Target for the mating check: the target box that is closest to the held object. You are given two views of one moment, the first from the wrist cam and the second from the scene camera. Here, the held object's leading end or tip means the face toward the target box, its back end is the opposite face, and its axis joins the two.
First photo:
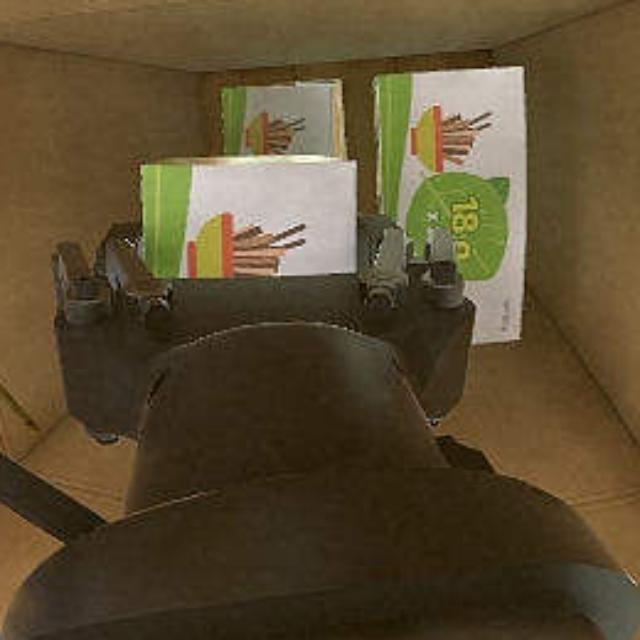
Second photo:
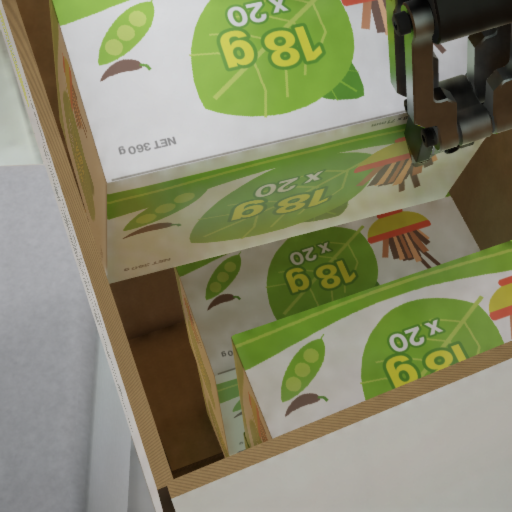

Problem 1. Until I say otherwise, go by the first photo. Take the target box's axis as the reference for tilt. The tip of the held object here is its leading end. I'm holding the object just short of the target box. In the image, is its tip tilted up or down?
Down
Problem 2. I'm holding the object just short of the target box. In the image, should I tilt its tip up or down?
Up
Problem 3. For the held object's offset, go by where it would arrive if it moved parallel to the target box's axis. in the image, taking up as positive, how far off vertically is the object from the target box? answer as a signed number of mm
-33 mm
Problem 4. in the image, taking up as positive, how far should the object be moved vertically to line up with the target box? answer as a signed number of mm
+33 mm
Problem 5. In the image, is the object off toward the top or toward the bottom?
Bottom
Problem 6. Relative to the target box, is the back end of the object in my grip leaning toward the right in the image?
Yes
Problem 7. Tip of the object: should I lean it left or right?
Right.
